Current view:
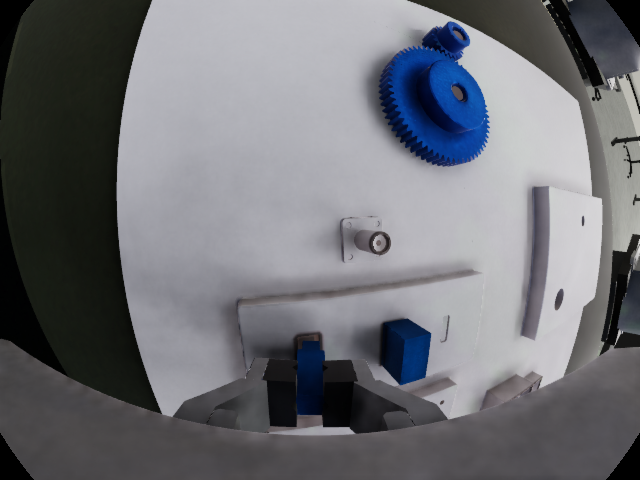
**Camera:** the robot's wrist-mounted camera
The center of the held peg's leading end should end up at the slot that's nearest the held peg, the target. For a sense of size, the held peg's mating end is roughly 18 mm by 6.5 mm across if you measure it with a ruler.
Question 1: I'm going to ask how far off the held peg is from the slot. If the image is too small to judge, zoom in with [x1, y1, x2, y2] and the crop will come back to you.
[260, 300, 370, 410]
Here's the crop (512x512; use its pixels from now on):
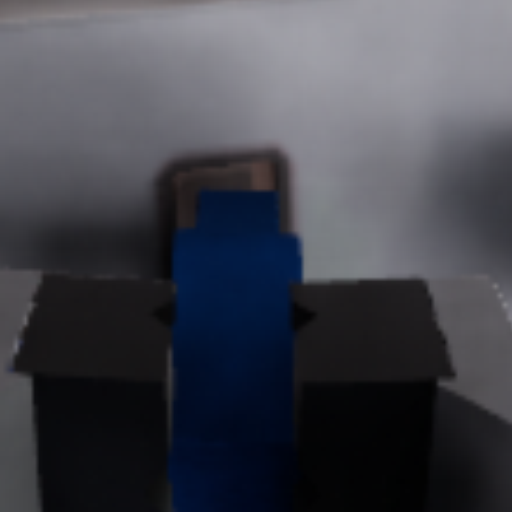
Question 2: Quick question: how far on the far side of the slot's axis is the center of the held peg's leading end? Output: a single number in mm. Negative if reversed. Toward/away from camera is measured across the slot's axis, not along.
0.1
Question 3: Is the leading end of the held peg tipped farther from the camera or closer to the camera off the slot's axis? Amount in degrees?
0 deg
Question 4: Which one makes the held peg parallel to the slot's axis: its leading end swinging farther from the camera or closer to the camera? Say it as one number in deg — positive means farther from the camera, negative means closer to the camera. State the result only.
0
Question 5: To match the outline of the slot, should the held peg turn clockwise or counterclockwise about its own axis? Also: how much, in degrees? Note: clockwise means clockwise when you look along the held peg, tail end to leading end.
counterclockwise, 3 deg
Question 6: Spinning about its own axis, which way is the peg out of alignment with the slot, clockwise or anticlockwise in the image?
It's out clockwise.
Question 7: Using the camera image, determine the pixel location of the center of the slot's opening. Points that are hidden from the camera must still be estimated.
(231, 270)
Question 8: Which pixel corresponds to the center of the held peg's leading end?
(237, 277)
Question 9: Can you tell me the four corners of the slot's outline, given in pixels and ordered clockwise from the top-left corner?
(172, 172), (276, 160), (285, 356), (189, 369)
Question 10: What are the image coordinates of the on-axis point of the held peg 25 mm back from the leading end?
(237, 481)
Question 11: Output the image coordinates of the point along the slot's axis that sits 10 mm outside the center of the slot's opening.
(255, 333)
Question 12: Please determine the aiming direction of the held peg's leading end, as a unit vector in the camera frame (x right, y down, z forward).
[-0.03, -0.14, 0.99]
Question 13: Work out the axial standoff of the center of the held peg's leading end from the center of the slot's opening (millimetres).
1.2 mm
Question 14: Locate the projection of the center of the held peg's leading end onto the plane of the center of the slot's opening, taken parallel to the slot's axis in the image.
(234, 270)
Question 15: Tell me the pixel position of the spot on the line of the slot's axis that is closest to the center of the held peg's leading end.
(234, 277)
